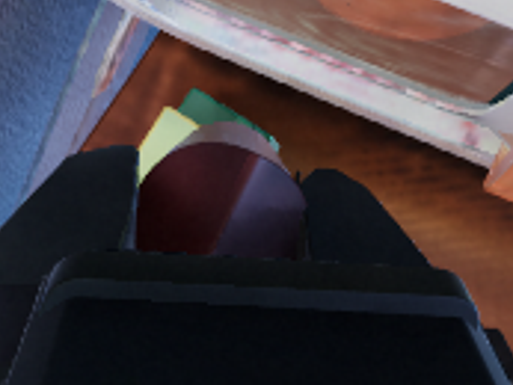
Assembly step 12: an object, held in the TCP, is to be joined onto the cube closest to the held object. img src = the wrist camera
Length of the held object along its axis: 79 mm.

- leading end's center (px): (225,177)
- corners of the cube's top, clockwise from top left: (165,103), (262,163), (201,261), (105,198)
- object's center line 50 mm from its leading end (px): (220,212)
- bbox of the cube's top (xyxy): [105, 103, 262, 261]
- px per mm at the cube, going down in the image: 3.9
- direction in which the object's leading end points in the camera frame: [-0.02, -0.08, 1.00]

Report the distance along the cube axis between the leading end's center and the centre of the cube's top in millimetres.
Hard to tell when looking along the axis: about 0 to 12 mm. A look from the side would settle it.
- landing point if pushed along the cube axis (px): (230,179)

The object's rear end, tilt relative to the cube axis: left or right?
right

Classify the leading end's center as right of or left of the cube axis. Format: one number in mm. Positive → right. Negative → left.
12.4

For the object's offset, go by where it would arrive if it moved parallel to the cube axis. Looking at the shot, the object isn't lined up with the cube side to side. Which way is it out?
Right

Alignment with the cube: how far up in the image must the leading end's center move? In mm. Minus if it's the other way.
-0.4

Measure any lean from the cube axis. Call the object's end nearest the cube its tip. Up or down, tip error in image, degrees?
Up 10°
